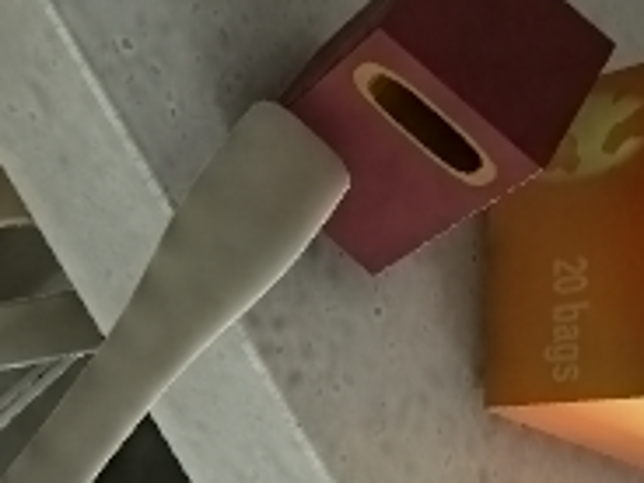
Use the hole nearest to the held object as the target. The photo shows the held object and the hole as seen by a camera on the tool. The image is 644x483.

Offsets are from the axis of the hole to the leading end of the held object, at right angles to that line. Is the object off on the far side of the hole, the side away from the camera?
Yes
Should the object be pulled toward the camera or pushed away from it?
pulled
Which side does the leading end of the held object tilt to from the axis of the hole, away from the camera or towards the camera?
away
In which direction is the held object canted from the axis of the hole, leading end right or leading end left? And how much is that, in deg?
left, 1°
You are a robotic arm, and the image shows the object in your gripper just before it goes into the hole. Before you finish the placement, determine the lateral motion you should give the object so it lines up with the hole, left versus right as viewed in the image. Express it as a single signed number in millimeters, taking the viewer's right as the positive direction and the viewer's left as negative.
+14.9 mm
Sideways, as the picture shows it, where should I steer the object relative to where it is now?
Further right
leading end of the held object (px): (306, 137)
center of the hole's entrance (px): (423, 124)
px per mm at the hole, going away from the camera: 4.3
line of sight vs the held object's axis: 41°
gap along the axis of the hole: 5.8 mm
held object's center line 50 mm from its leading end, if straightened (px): (165, 323)
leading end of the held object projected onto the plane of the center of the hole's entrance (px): (320, 118)
